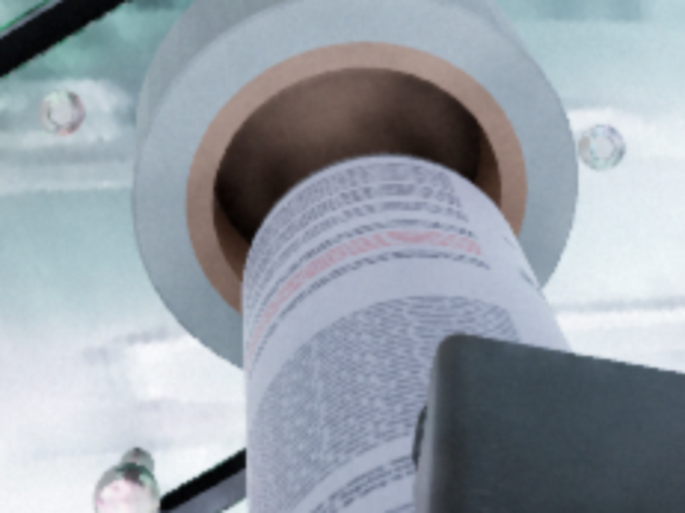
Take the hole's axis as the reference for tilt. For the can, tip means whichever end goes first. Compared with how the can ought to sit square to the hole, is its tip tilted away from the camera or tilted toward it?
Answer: Away from the camera
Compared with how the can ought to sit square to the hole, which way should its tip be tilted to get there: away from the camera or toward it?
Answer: Toward it
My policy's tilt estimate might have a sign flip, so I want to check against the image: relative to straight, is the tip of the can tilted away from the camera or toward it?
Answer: The tip is tilted away from the camera.
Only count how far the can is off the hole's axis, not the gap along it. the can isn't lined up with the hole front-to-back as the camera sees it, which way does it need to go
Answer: forward, toward the camera
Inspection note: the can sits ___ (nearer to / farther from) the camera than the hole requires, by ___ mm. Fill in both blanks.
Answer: Farther from, 15.7 mm
